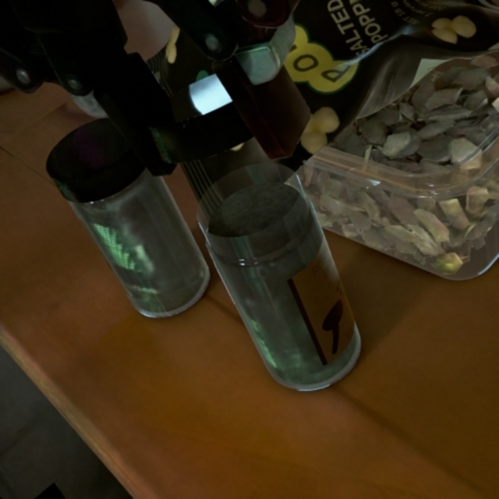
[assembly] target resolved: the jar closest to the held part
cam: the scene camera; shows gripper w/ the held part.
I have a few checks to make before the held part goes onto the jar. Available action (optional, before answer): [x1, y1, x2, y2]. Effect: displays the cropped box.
[110, 30, 390, 310]
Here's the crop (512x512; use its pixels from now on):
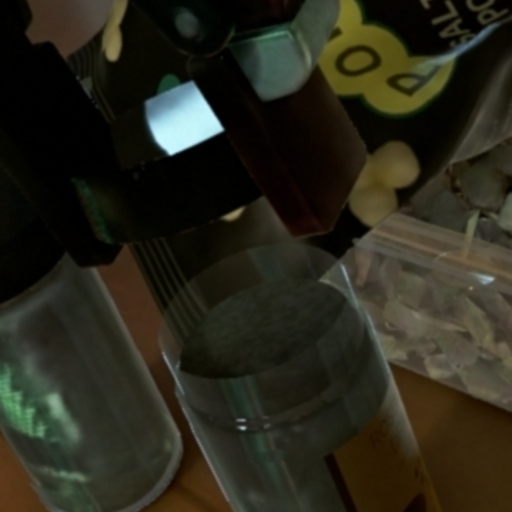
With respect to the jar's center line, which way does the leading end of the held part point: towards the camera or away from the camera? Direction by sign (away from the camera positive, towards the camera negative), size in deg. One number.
-15
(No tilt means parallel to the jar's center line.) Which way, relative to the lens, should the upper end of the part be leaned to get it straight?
Toward the lens
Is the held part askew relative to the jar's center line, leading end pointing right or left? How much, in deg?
Right, 1 deg
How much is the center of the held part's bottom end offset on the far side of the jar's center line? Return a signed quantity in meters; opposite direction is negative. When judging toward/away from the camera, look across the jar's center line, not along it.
-0.0034
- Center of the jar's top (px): (265, 339)
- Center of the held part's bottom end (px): (206, 182)
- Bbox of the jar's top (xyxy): [180, 279, 353, 403]
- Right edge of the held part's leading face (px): (320, 132)
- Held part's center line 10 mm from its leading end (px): (184, 132)
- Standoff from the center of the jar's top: 0.0408 m
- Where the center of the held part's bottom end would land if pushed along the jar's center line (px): (276, 346)
